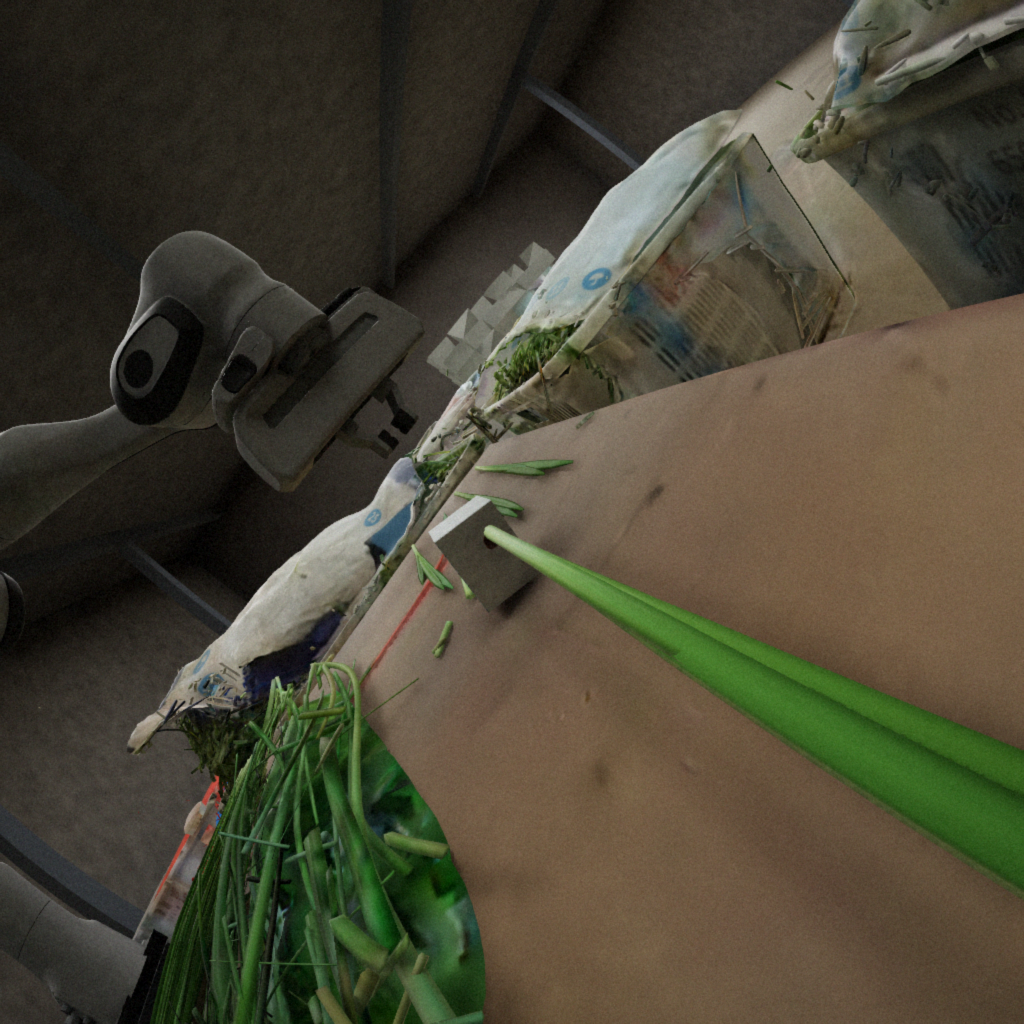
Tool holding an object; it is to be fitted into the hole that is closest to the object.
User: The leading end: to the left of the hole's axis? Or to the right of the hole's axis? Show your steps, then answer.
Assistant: Leading end at [489, 531], hole at [491, 539]
Gap along the axis ≈ 13.4 mm
Pushed straight in, it lands at [482, 527]
Its miss has a component of 9.3 px to the left
Scale that way ≈ 2.69 px/mm
Offset = 9.3 / 2.69 = 3.5 mm
Final answer: left
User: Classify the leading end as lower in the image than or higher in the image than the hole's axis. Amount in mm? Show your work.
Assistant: Leading end at [489, 531], hole at [491, 539]
Gap along the axis ≈ 13.4 mm
Pushed straight in, it lands at [482, 527]
Its miss has a component of 12.2 px toward the top of the picture
Scale that way ≈ 2.71 px/mm
Offset = 12.2 / 2.71 = 4.5 mm
Final answer: higher, 4.5 mm
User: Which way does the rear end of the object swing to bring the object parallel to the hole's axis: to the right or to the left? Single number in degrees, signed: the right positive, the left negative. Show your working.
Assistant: Leading end at [489, 531]
50 mm back along its center line: [529, 554]
If it were straight, that would be at [525, 554]
The difference has a component of 3.7 px to the right
At about 3.94 px/mm, that's 3.7 / 3.94 = 0.9 mm
Its rear end leans asin(0.9 / 50) = 1° that way, so its leading end points to the left
Final answer: -1
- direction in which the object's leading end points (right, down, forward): [-0.24, -0.08, 0.97]
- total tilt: 1°
